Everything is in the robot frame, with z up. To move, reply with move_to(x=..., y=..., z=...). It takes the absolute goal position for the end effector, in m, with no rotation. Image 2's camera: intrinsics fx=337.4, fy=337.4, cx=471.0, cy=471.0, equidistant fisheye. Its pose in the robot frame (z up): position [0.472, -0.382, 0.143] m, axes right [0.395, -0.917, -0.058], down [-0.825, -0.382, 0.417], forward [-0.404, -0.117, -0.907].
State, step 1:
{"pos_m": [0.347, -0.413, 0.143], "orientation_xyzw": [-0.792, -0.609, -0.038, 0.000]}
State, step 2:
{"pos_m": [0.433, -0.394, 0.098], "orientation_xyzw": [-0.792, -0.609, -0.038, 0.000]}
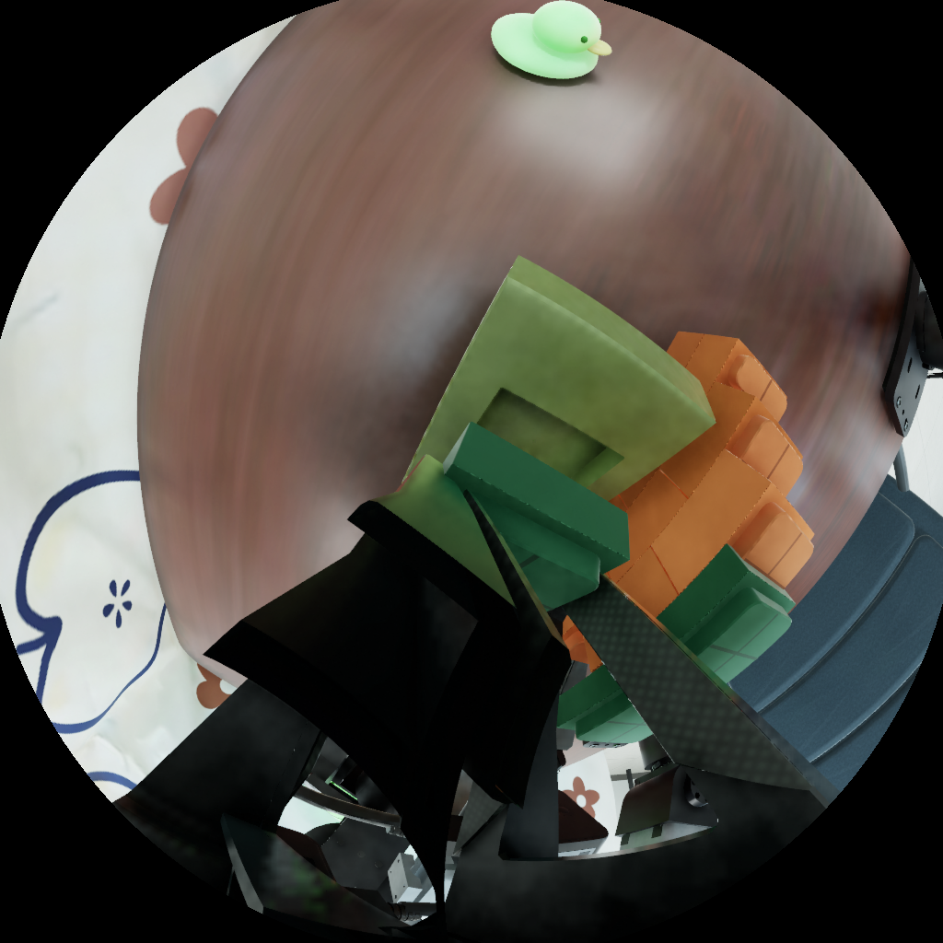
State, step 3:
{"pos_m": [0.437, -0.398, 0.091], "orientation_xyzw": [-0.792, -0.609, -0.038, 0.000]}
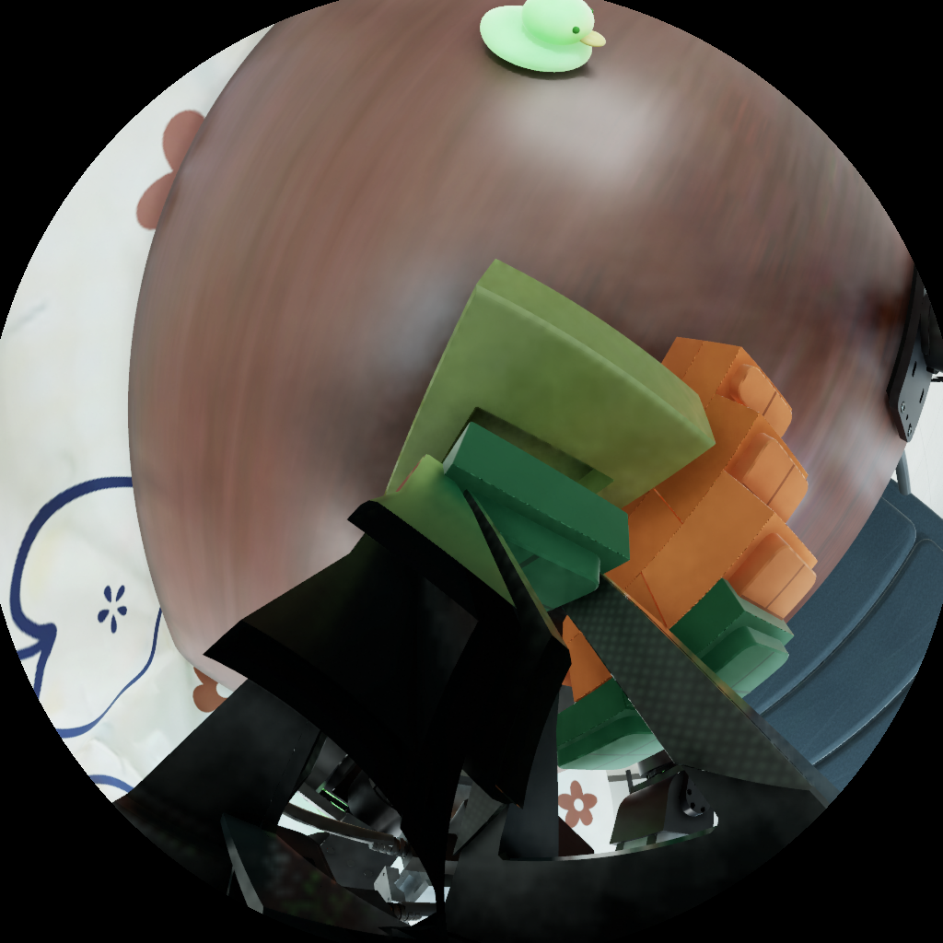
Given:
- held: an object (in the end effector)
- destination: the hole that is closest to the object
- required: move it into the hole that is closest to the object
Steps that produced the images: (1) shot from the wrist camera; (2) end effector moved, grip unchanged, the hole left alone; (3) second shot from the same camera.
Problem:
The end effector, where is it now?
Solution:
[0.437, -0.398, 0.091]
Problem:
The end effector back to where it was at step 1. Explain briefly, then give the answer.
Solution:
Now at [0.437, -0.398, 0.091]
Move by [-0.090, -0.015, 0.052]
x: 0.437 - 0.090 = 0.347
y: -0.398 - 0.015 = -0.413
z: 0.091 + 0.052 = 0.143
So: move_to(x=0.347, y=-0.413, z=0.143)
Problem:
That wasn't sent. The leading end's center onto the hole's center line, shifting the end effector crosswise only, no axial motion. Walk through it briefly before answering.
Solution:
Now at [0.437, -0.398, 0.091]
Move by [-0.009, -0.003, -0.005]
x: 0.437 - 0.009 = 0.428
y: -0.398 - 0.003 = -0.401
z: 0.091 - 0.005 = 0.086
So: move_to(x=0.428, y=-0.401, z=0.086)
